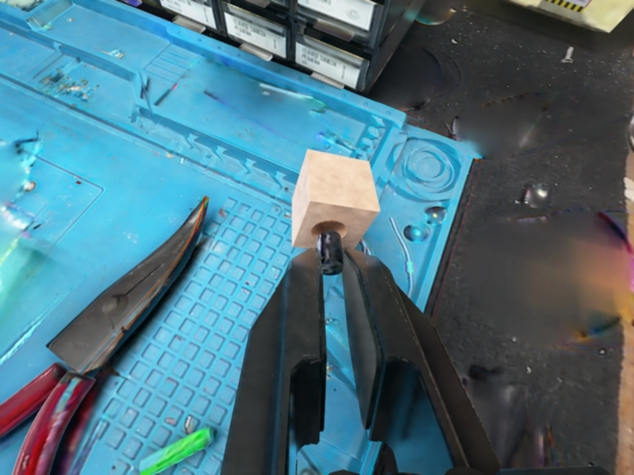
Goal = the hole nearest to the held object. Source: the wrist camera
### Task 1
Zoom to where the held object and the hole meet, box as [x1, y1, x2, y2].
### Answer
[290, 200, 390, 300]
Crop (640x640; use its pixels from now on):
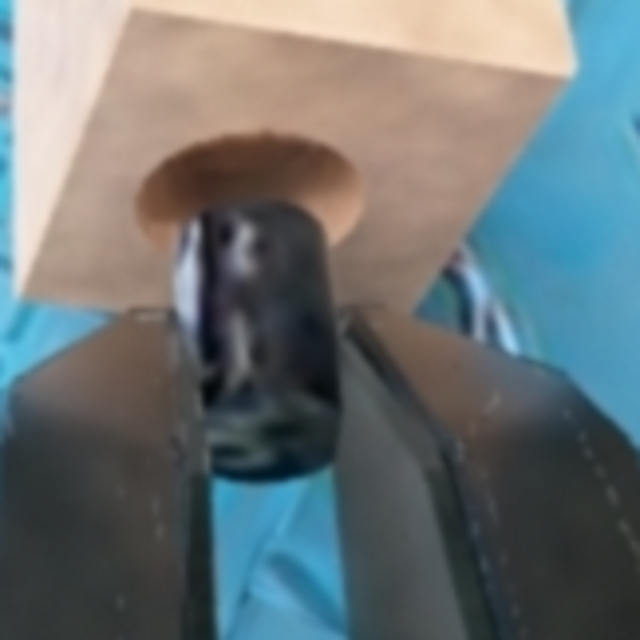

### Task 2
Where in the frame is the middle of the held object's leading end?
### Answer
x=251, y=249

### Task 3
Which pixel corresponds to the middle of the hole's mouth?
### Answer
x=250, y=205

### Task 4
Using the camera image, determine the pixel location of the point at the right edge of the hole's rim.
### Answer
x=366, y=194

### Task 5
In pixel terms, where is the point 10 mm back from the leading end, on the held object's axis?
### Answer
x=263, y=400

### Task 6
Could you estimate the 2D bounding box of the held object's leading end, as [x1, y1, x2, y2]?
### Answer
[172, 198, 329, 297]

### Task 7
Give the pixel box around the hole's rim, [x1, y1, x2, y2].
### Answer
[136, 132, 364, 271]

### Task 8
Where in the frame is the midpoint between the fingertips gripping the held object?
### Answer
x=255, y=345

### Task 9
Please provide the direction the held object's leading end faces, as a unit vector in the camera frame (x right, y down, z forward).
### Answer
[-0.04, -0.77, 0.63]

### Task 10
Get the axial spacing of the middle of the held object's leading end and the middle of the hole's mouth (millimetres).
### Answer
3.0 mm

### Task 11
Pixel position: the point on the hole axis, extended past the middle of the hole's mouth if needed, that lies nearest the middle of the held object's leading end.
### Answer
x=254, y=249

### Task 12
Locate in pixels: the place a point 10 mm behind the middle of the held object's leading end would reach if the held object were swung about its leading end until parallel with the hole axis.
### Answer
x=265, y=406

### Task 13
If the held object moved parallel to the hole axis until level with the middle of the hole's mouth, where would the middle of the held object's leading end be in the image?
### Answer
x=247, y=205

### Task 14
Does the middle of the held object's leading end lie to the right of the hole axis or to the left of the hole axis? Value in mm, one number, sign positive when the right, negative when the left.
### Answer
-0.2

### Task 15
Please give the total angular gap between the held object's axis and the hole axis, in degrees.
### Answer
3°
